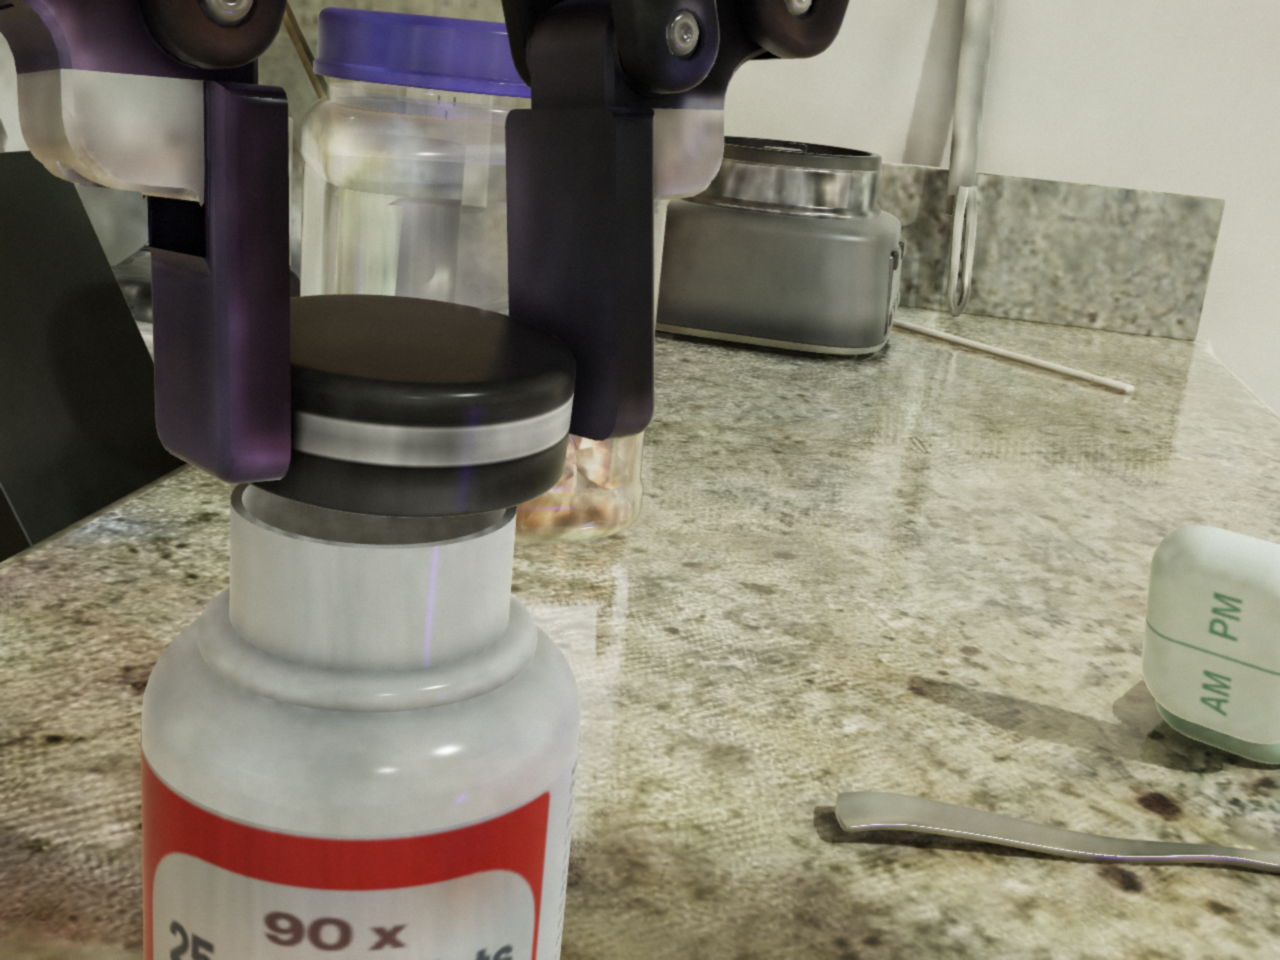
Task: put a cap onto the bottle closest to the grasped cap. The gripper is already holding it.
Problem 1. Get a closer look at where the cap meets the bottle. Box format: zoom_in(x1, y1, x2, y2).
zoom_in(160, 150, 700, 690)
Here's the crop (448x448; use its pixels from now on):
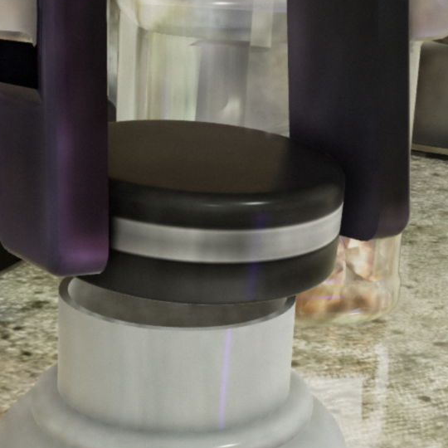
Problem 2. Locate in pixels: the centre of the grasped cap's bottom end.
(193, 252)
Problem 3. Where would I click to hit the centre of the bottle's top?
(179, 289)
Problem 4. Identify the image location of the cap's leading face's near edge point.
(192, 306)
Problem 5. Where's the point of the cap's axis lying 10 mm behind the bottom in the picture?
(198, 183)
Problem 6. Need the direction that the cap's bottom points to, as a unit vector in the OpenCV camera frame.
[-0.12, 0.93, 0.34]
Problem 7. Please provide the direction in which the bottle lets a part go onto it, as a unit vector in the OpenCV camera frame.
[-0.09, 0.95, 0.30]
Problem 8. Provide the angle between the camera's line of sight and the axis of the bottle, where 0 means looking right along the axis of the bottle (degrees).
71°
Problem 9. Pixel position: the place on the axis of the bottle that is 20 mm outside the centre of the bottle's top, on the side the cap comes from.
(184, 144)
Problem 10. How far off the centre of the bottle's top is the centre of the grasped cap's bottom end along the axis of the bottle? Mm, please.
3.5 mm
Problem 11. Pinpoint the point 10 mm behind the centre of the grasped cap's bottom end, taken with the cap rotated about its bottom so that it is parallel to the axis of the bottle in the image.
(196, 182)
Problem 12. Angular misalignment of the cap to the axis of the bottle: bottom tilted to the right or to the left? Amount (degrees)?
Left, 1°
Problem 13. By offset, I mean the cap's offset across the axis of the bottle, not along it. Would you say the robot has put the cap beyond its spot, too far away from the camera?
Yes
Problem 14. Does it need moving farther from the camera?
No.
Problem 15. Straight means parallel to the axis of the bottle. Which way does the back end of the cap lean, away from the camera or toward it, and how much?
Toward the camera, 3 degrees.
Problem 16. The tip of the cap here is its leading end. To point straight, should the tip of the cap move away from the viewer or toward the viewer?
toward
